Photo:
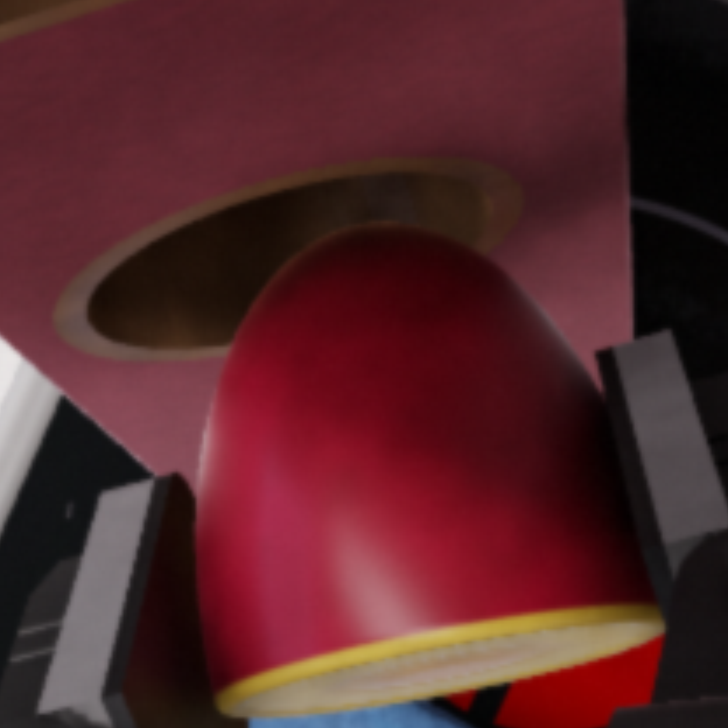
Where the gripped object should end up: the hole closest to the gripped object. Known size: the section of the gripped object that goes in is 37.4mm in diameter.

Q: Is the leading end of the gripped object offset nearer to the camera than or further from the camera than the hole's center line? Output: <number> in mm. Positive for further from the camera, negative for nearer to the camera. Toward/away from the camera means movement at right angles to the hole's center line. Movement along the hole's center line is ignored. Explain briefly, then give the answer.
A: Leading end at [360, 230], hole at [291, 267]
Gap along the axis ≈ 0.6 mm
Pushed straight in, it lands at [358, 224]
Its miss has a component of 22.2 px nearer to the camera
Scale that way ≈ 3.7 px/mm
Offset = 22.2 / 3.7 = 6.0 mm
Answer: -6.0

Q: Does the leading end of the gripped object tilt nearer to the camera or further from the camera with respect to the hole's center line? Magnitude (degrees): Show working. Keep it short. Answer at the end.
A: Leading end at [360, 230]
30 mm back along its center line: [424, 558]
If it were straight, that would be at [456, 549]
The difference has a component of 1.7 px further from the camera
At about 2.18 px/mm, that's 1.7 / 2.18 = 0.8 mm
Its tail end leans asin(0.8 / 30) = 2° that way, so its leading end points nearer to the camera
Answer: Nearer, 2°
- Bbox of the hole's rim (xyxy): [86, 172, 491, 349]
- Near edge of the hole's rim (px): [266, 194]
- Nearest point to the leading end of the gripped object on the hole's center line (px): [293, 273]
